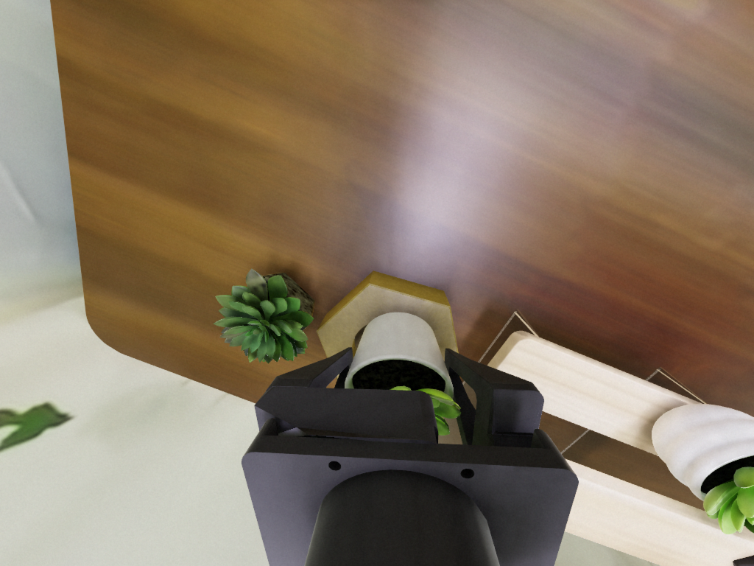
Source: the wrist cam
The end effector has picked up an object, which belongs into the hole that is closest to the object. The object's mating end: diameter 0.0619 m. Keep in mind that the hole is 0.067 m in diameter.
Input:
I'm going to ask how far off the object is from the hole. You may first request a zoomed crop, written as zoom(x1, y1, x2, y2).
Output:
zoom(310, 220, 500, 410)
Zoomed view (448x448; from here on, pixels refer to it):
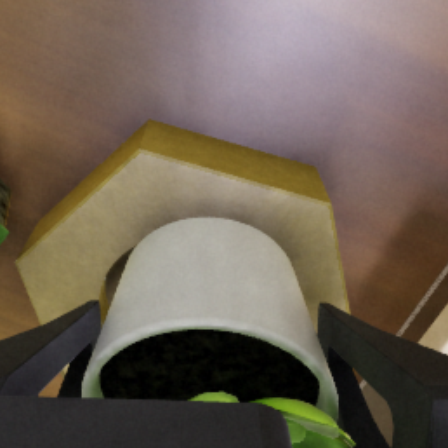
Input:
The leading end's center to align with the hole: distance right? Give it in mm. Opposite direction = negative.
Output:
-7.2
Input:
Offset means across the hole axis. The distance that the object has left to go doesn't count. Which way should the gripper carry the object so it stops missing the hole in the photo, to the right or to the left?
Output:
It should carry it to the left.
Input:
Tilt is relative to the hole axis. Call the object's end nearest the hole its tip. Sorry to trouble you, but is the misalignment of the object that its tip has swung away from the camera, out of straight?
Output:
No
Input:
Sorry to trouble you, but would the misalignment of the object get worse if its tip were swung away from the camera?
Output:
No
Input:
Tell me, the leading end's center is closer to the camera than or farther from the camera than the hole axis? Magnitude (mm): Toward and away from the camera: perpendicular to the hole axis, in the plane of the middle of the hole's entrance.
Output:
17.6 mm closer
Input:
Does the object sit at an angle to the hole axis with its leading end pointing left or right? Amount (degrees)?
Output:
0°
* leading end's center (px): [208, 282]
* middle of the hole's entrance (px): [187, 311]
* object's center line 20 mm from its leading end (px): [207, 326]
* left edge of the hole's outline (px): [98, 305]
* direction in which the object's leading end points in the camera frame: [0.09, -0.49, 0.87]
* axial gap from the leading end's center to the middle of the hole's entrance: 5.3 mm
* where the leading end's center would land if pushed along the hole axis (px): [208, 273]
